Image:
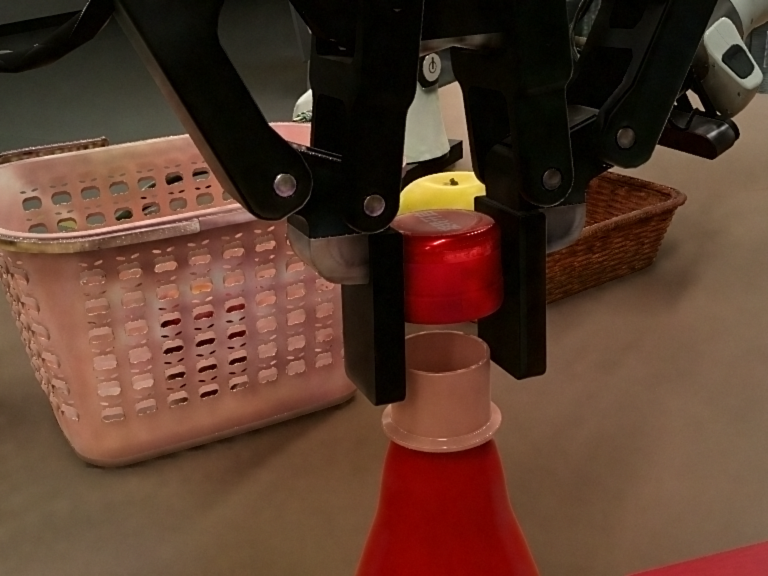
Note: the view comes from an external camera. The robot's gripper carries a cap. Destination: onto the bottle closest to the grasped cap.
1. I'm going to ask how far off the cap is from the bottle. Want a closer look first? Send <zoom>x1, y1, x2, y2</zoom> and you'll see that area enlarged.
<zoom>270, 180, 570, 480</zoom>
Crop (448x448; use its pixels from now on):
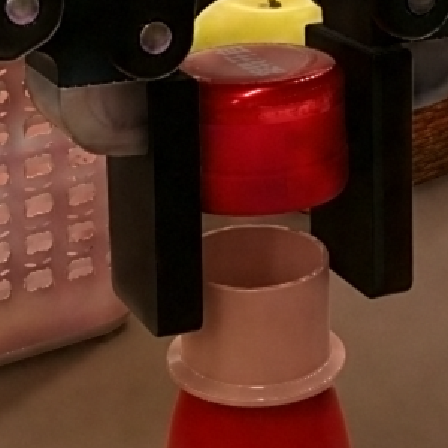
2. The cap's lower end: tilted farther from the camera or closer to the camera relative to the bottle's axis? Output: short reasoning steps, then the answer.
Lower end at (255, 184)
10 mm back along its center line: (252, 121)
If it were straight, that would be at (254, 122)
The difference has a component of 1.5 px farther from the camera
At about 2.36 px/mm, that's 1.5 / 2.36 = 0.6 mm
Its back end leans asin(0.6 / 10) = 3° that way, so its lower end points closer to the camera
Answer: Closer
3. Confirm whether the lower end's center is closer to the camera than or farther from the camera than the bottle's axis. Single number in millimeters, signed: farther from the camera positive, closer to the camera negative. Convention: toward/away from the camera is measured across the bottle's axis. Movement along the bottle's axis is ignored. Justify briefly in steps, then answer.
Lower end at (255, 184), bottle at (252, 255)
Gap along the axis ≈ 12.8 mm
Pushed straight on, it lands at (257, 261)
Its miss has a component of 6.0 px closer to the camera
Scale that way ≈ 2.79 px/mm
Offset = 6.0 / 2.79 = 2.2 mm
Answer: -2.2
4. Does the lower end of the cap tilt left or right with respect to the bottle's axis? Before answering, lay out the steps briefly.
Lower end at (255, 184)
10 mm back along its center line: (252, 121)
If it were straight, that would be at (254, 122)
The difference has a component of 1.8 px left
At about 6.73 px/mm, that's 1.8 / 6.73 = 0.3 mm
Its back end leans asin(0.3 / 10) = 2° that way, so its lower end points right
Answer: Right
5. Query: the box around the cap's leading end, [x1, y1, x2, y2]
[163, 155, 349, 217]
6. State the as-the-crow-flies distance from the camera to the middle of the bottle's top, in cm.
24.2 cm
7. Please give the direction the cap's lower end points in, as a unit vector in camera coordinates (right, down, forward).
[0.07, 0.95, 0.31]
